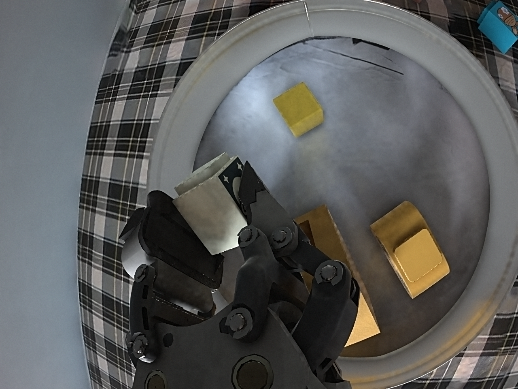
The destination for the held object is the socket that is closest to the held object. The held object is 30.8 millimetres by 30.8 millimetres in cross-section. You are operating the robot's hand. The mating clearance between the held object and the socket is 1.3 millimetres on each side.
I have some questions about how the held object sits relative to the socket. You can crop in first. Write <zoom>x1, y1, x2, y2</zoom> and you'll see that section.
<zoom>140, 100, 390, 350</zoom>
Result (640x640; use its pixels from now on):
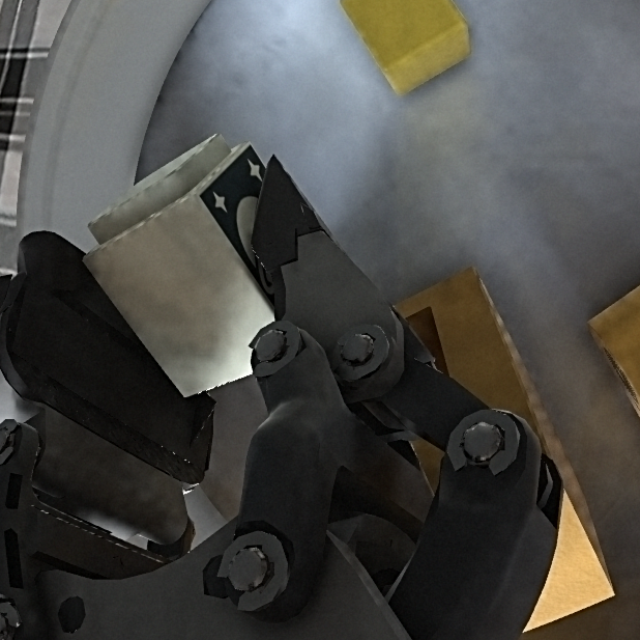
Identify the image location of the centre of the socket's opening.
(376, 373)
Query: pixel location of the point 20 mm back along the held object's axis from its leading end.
(210, 261)
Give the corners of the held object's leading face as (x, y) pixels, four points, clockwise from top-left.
(231, 321), (336, 275), (303, 355), (184, 399)
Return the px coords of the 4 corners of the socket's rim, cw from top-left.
(315, 361), (430, 305), (452, 387), (314, 448)
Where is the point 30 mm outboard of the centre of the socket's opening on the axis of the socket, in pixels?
(311, 276)
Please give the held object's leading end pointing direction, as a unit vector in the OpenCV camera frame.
[0.52, 0.81, 0.26]
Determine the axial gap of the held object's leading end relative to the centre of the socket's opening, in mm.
25.2
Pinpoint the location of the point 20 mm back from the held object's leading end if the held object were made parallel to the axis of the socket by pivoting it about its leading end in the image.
(210, 265)
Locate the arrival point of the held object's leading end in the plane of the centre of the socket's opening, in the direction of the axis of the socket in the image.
(321, 413)
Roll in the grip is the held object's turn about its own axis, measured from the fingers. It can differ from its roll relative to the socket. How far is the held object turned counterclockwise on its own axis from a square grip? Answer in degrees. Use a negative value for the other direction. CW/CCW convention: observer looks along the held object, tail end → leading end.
-10
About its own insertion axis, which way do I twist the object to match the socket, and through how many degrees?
Counterclockwise, through 12 degrees.
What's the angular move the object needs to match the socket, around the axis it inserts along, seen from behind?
12 degrees counterclockwise
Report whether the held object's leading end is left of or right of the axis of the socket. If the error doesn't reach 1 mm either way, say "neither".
Left
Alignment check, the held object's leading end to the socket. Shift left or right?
Right
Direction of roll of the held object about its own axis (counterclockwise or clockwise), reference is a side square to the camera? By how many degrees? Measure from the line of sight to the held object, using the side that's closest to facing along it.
34° clockwise
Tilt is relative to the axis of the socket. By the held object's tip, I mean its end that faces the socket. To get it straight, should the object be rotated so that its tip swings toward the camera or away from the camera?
Away from the camera
